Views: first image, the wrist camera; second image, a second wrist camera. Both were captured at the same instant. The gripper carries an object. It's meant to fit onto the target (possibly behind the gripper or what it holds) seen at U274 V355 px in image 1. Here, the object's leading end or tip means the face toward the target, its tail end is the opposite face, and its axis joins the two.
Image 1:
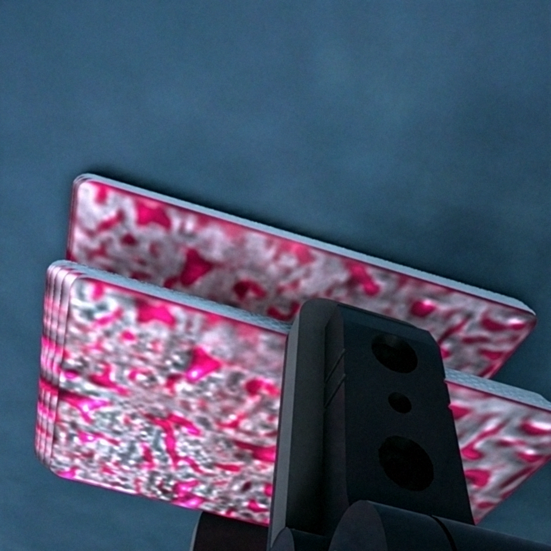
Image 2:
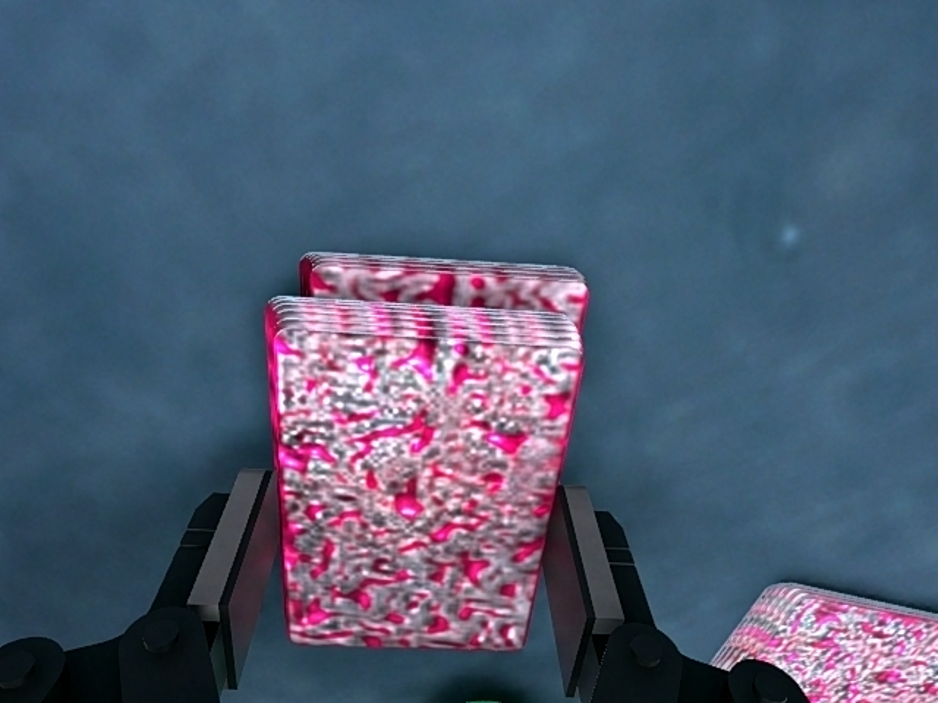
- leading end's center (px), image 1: (266, 429)
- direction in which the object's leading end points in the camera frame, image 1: [0.09, -0.63, 0.77]
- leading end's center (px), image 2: (413, 485)
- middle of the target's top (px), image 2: (437, 442)
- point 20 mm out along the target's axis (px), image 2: (437, 499)
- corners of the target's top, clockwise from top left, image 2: (306, 259), (592, 279), (534, 577), (315, 570)
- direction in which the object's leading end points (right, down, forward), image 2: [-0.04, -0.48, 0.87]
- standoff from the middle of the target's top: 14.4 mm
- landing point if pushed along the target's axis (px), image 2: (415, 445)
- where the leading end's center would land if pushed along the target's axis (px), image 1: (272, 373)
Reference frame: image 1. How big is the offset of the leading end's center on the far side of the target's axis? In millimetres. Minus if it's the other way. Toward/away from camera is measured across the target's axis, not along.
5.4
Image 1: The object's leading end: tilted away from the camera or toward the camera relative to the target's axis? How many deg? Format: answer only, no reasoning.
0°
